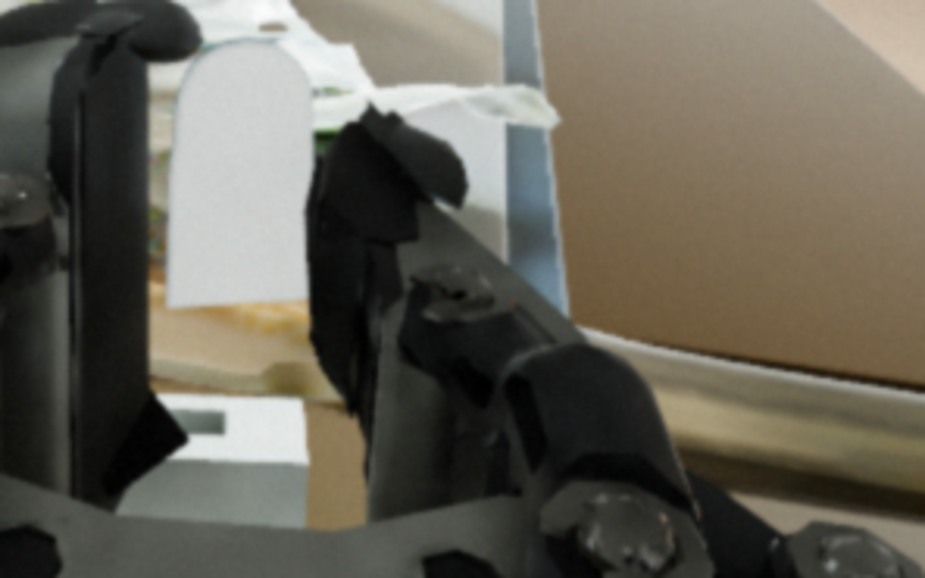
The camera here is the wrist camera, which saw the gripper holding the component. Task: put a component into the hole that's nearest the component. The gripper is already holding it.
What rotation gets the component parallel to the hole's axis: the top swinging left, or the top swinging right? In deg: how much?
0 degrees

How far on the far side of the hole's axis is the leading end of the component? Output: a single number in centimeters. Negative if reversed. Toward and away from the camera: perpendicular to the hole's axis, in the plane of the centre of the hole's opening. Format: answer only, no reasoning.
-0.91

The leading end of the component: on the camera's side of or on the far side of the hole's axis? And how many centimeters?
camera's side, 0.91 cm

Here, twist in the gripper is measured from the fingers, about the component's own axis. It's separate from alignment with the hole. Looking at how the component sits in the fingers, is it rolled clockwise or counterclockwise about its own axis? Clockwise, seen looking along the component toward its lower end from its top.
counterclockwise

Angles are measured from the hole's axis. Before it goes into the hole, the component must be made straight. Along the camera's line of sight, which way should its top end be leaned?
Toward the camera

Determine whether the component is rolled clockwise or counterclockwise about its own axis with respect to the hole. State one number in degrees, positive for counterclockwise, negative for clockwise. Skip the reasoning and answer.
+11

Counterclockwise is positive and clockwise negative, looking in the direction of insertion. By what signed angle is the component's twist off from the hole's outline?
+11°
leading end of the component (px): (237, 301)
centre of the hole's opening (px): (148, 420)
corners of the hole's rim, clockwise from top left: (73, 405), (226, 410), (226, 436), (68, 430)
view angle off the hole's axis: 51 degrees
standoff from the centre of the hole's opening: 2.67 cm
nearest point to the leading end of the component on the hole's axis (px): (150, 262)
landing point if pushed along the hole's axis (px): (231, 465)
